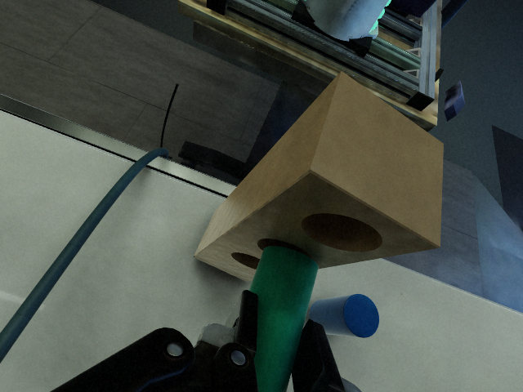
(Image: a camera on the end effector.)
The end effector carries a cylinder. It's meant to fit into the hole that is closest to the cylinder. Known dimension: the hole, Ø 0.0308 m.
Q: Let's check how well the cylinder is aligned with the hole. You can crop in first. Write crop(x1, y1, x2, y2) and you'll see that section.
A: crop(220, 210, 400, 390)
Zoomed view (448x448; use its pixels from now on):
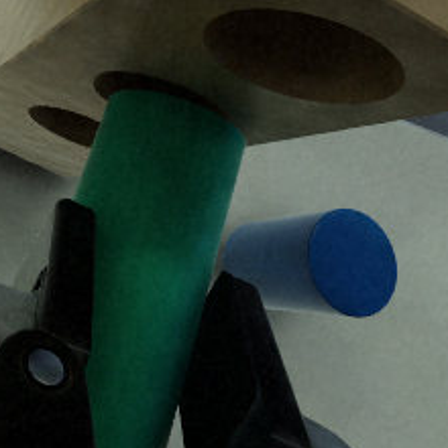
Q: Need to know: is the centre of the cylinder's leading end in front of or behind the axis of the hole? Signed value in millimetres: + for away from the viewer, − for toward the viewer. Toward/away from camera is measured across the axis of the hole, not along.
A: -2
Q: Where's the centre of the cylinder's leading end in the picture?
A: x=176, y=120
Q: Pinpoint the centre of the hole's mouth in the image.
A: x=160, y=105
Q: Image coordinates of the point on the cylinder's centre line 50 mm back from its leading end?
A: x=94, y=381
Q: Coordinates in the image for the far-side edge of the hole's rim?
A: x=154, y=125
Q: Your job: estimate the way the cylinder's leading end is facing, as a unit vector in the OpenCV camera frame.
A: [0.34, -0.82, 0.46]
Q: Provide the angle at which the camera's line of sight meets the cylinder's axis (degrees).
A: 72.8°
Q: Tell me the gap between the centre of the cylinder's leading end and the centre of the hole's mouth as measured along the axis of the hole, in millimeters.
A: 3 mm
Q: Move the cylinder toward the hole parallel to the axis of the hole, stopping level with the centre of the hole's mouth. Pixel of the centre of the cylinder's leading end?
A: x=180, y=108
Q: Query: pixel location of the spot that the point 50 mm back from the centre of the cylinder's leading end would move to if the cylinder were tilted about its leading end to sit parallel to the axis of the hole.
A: x=96, y=382
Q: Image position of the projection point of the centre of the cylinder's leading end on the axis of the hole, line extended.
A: x=156, y=116
